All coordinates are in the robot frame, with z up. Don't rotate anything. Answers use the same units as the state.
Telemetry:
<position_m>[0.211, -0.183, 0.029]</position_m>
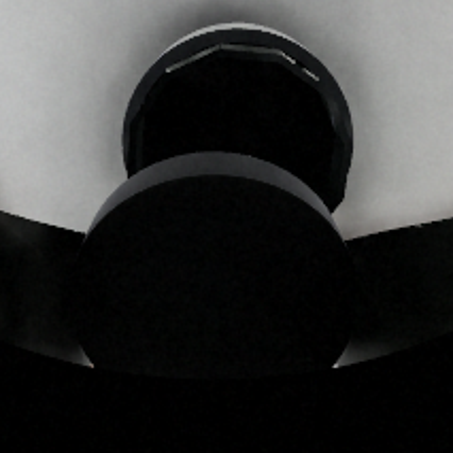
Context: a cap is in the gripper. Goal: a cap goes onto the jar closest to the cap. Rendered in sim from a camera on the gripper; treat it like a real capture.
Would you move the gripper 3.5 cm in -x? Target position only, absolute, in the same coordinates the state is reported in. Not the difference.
[0.176, -0.183, 0.029]
